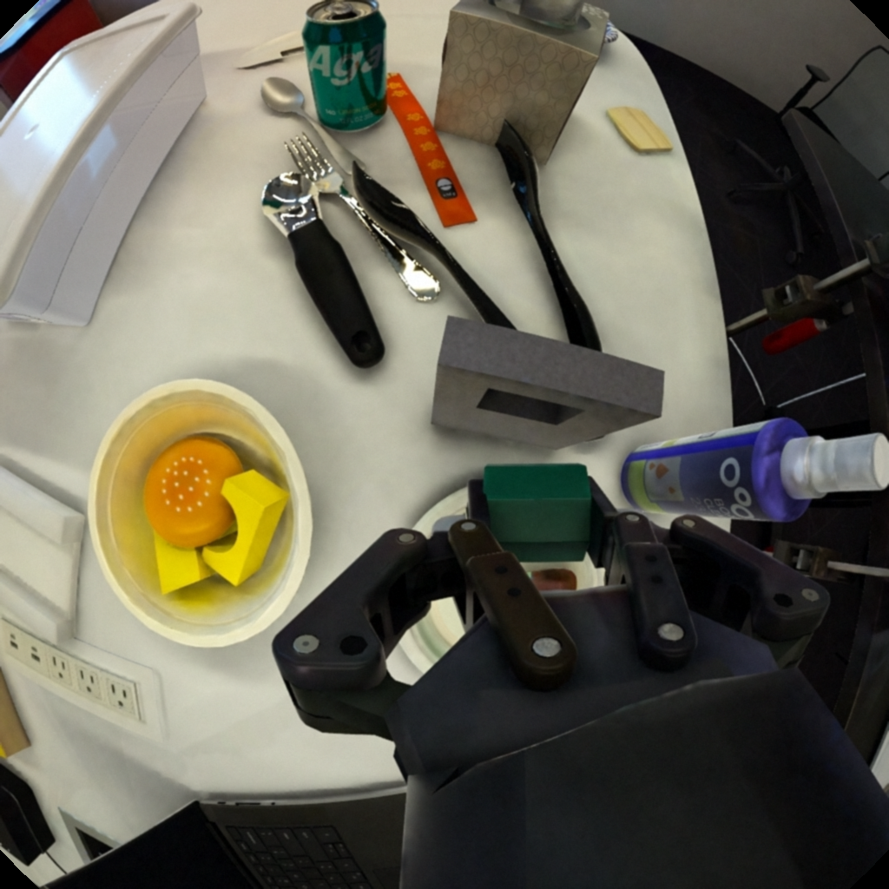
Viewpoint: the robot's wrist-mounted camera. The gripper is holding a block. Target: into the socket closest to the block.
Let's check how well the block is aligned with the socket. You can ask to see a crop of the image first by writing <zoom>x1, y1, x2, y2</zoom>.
<zoom>400, 300, 700, 600</zoom>
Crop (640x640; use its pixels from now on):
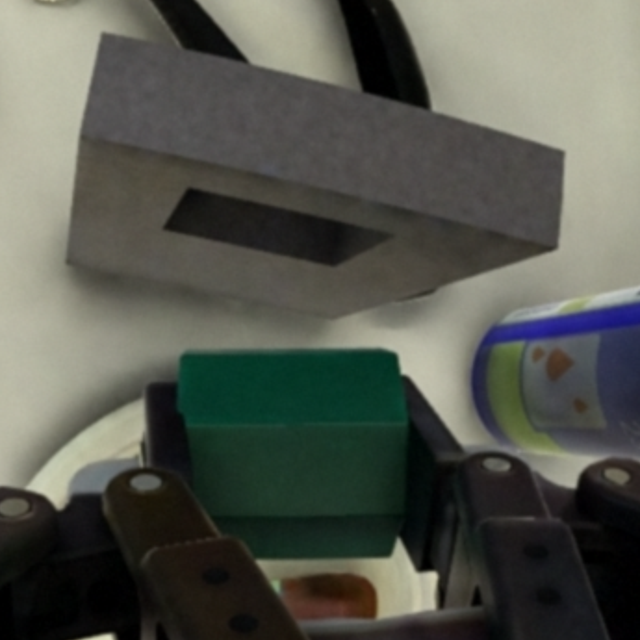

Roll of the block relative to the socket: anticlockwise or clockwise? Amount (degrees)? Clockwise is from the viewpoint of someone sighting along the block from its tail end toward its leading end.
anticlockwise, 11°

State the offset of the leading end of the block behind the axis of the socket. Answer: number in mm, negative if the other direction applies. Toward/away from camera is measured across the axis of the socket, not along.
-10.2

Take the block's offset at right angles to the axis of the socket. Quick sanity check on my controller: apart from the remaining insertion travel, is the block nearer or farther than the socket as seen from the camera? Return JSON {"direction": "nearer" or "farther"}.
{"direction": "nearer"}

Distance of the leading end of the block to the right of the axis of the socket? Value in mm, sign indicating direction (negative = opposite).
7.2

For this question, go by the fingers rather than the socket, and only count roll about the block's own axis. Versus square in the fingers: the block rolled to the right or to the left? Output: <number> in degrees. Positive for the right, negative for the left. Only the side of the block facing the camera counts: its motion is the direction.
-7

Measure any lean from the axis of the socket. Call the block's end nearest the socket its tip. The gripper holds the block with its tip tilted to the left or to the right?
The tip is tilted to the left.

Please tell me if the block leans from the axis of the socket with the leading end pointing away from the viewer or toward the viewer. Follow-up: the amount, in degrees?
toward, 9°

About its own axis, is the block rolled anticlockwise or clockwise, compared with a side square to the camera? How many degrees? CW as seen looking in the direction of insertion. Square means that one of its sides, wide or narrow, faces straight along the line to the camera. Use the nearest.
clockwise, 4°
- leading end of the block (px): (287, 351)
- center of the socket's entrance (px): (270, 231)
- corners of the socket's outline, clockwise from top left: (188, 187), (397, 235), (333, 266), (161, 229)
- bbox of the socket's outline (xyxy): [161, 187, 397, 266]
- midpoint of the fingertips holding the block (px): (273, 422)
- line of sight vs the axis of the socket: 76°
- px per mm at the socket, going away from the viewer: 1.1
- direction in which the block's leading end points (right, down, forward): [-0.01, -1.00, -0.01]
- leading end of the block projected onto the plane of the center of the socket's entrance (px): (307, 225)
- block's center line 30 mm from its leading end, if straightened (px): (257, 508)
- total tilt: 14°
